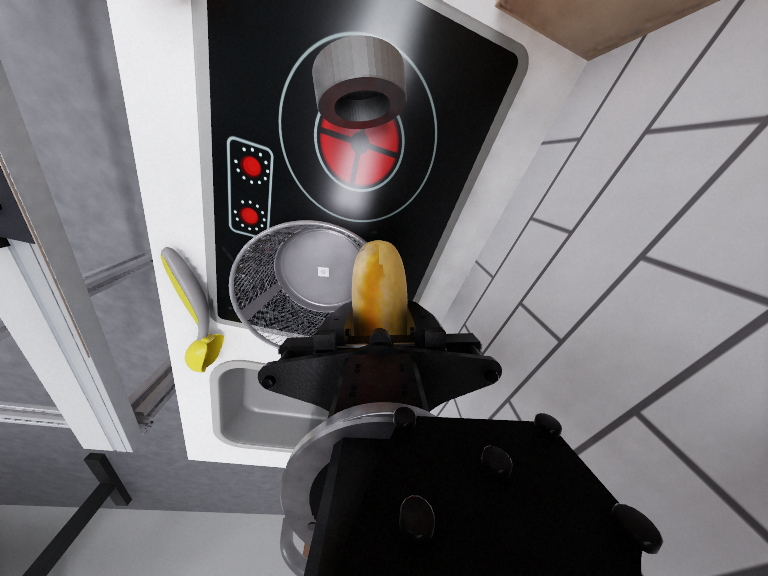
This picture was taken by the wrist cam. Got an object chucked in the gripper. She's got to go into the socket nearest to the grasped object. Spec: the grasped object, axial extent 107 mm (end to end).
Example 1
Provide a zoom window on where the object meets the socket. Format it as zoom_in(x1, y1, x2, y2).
zoom_in(220, 40, 560, 380)
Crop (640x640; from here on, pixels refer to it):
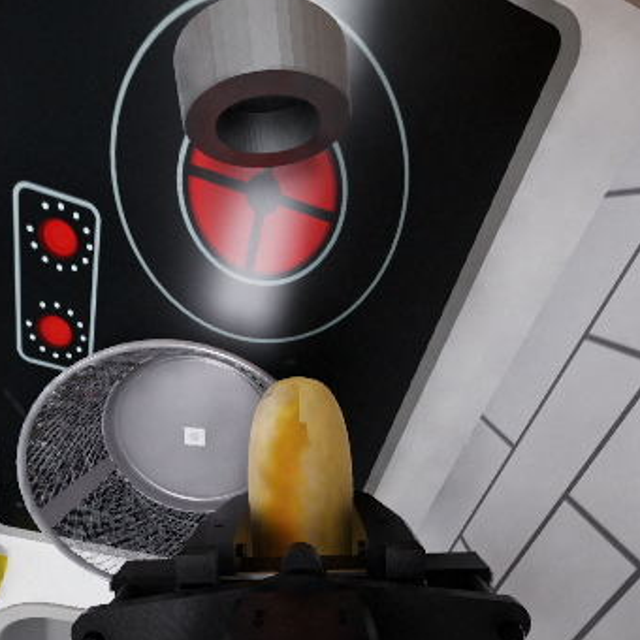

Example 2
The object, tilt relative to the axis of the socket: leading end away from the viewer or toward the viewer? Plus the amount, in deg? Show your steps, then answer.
Leading end at [297, 376]
50 mm back along its center line: [301, 519]
If it were straight, that would be at [312, 518]
The difference has a component of 0.4 px toward the viewer
At about 0.94 px/mm, that's 0.4 / 0.94 = 0.4 mm
Its back end leans asin(0.4 / 50) = 0° that way
Answer: 0 degrees

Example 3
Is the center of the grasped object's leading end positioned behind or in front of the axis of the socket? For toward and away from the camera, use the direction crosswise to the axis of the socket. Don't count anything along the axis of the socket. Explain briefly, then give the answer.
Leading end at [297, 376], socket at [268, 127]
Gap along the axis ≈ 68.4 mm
Pushed straight in, it lands at [271, 143]
Its miss has a component of 15.4 px away from the viewer
Scale that way ≈ 1.94 px/mm
Offset = 15.4 / 1.94 = 7.9 mm
Answer: behind

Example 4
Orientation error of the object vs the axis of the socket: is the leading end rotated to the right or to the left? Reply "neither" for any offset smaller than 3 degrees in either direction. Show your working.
Leading end at [297, 376]
50 mm back along its center line: [301, 519]
If it were straight, that would be at [312, 518]
The difference has a component of 11.0 px to the left
At about 2.8 px/mm, that's 11.0 / 2.8 = 3.9 mm
Its back end leans asin(3.9 / 50) = 4° that way, so its leading end points to the right
Answer: right
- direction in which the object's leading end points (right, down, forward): [-0.03, -0.98, -0.21]
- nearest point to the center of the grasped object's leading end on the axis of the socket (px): [296, 376]
